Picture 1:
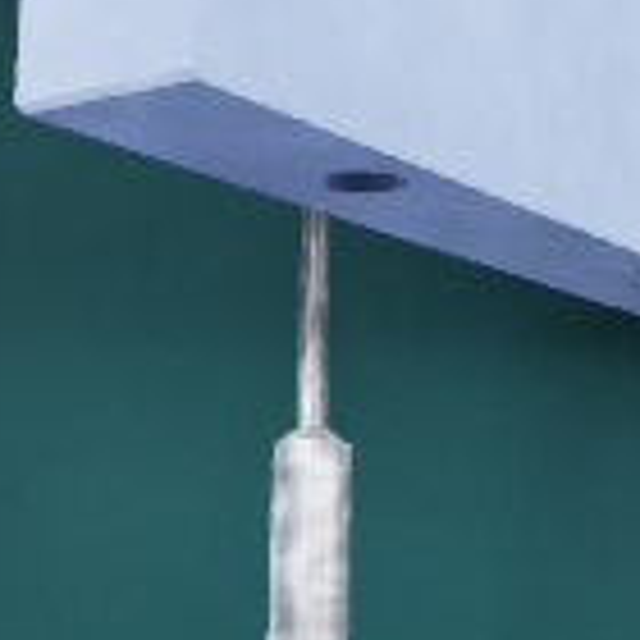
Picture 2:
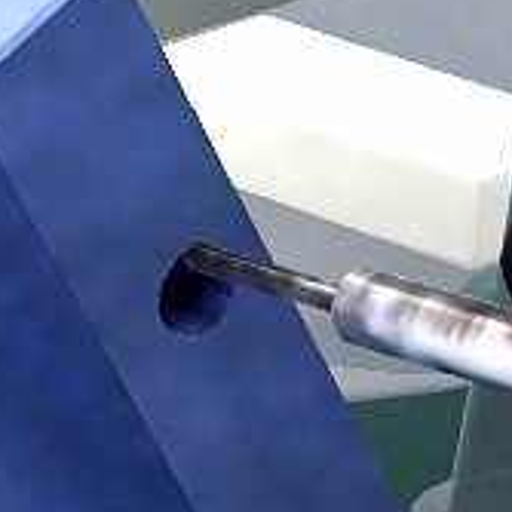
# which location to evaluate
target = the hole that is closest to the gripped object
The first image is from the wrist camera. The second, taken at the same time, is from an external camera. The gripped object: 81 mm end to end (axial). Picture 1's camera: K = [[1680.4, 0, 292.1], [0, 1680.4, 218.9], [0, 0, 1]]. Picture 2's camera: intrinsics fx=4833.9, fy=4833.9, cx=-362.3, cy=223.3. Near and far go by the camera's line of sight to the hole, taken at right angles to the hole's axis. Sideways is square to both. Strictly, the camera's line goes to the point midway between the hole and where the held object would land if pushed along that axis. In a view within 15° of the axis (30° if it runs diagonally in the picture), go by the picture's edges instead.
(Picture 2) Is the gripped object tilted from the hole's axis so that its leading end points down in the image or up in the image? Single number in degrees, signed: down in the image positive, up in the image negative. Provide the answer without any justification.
7
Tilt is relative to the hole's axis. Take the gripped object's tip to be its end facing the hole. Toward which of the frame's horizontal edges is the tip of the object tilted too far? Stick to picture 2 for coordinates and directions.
Toward the bottom edge
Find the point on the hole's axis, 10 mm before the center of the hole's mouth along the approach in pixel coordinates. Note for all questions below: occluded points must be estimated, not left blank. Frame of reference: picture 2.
[282, 334]
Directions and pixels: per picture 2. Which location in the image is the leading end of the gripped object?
[193, 255]
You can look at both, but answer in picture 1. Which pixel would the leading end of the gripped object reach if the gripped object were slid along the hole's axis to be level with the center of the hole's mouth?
[316, 168]
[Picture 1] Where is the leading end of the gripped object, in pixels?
[316, 207]
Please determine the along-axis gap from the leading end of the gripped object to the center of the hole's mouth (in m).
0.0032
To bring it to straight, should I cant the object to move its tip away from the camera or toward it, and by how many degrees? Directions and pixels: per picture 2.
Tip toward the camera, 4°
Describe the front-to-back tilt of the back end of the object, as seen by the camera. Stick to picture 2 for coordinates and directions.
Leaning toward the camera
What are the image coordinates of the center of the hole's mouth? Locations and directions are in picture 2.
[197, 291]
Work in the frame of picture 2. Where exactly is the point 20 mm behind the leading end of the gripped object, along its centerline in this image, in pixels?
[370, 308]
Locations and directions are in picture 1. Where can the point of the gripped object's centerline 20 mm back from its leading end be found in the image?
[311, 459]
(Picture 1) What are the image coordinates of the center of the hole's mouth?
[361, 182]
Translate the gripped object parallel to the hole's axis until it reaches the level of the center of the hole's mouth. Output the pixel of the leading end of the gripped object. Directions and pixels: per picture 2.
[166, 241]
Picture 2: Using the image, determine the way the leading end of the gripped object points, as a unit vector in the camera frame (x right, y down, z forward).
[-0.54, -0.19, 0.82]
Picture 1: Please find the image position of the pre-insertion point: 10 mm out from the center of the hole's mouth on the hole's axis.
[360, 303]
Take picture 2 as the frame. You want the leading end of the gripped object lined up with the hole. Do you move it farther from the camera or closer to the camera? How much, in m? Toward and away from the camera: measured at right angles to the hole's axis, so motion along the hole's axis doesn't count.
0.0054 m farther
